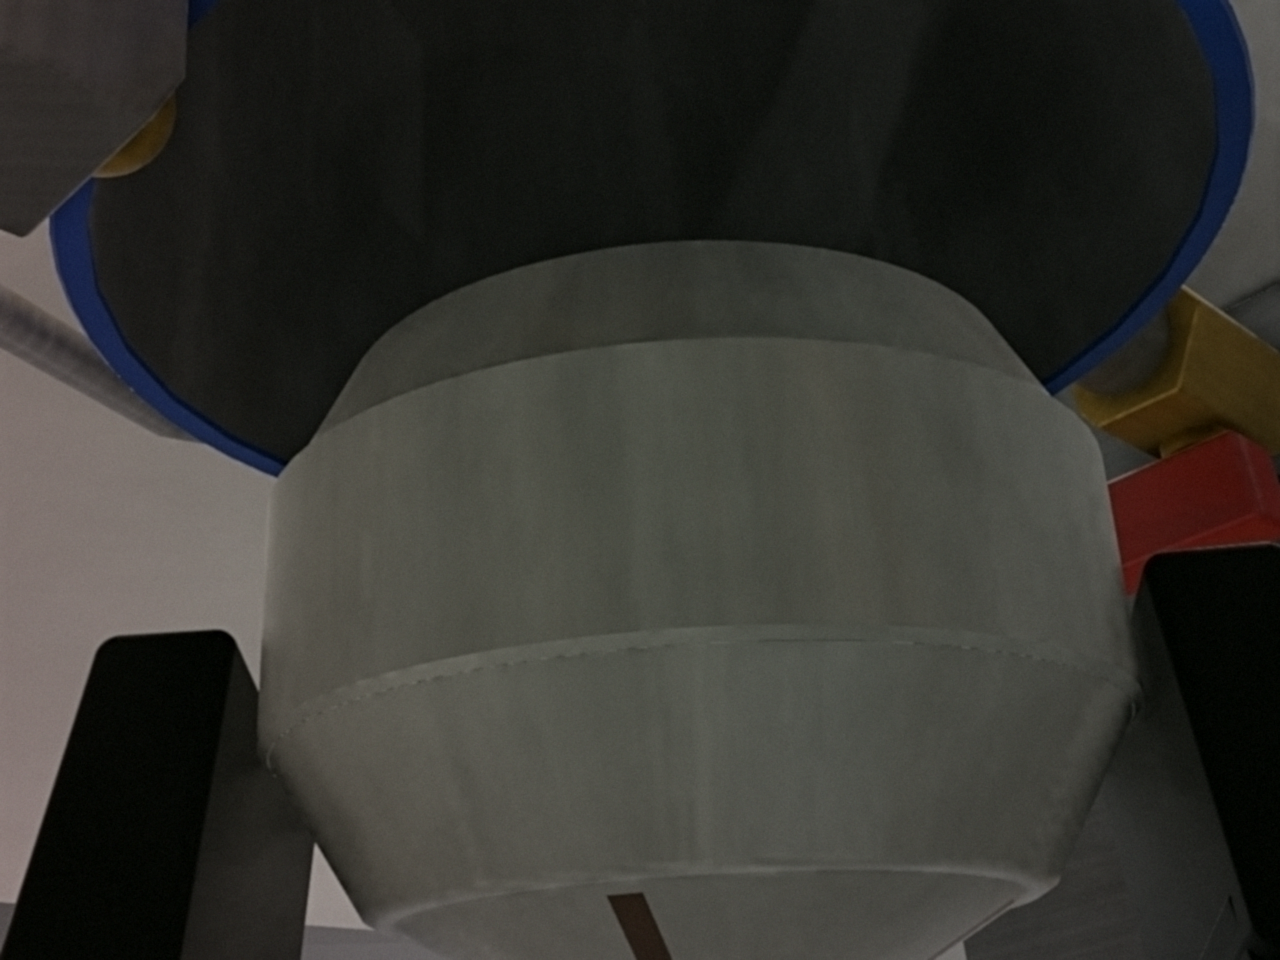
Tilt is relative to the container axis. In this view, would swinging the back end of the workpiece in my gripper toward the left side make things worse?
Yes
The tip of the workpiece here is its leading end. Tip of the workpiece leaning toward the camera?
Yes
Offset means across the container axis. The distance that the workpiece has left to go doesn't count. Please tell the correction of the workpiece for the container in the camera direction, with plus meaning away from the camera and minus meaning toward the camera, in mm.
-3 mm
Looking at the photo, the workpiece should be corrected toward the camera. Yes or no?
Yes
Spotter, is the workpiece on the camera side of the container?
No
